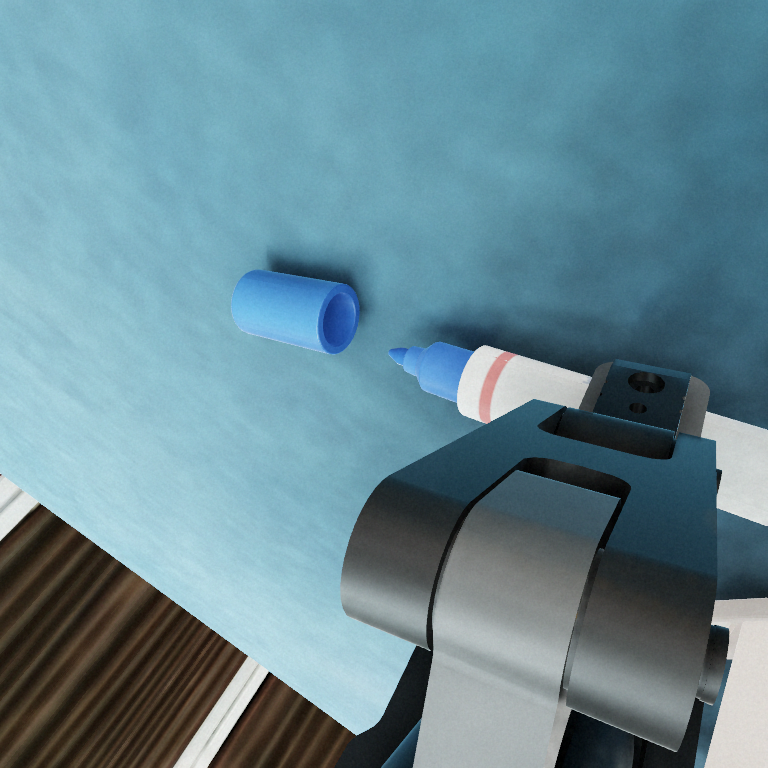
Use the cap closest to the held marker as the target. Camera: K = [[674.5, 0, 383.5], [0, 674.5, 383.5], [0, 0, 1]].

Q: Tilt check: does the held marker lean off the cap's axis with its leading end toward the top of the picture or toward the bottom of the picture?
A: Up
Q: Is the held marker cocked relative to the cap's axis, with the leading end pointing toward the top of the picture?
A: Yes
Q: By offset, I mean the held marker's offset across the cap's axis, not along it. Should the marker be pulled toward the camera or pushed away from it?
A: pulled
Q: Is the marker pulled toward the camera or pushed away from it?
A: pushed
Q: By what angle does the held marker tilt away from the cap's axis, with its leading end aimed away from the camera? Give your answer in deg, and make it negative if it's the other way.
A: 1
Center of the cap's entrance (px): [339, 319]
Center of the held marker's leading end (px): [389, 352]
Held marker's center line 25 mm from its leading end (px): [472, 379]
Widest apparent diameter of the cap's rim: 53 px
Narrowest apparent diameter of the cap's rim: 30 px
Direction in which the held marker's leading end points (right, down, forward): [-0.81, -0.30, 0.50]
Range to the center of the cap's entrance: 17.9 cm
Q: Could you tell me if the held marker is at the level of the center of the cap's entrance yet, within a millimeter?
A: No
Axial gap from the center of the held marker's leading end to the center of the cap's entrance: 13.0 mm
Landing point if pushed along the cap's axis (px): [349, 342]
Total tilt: 5°
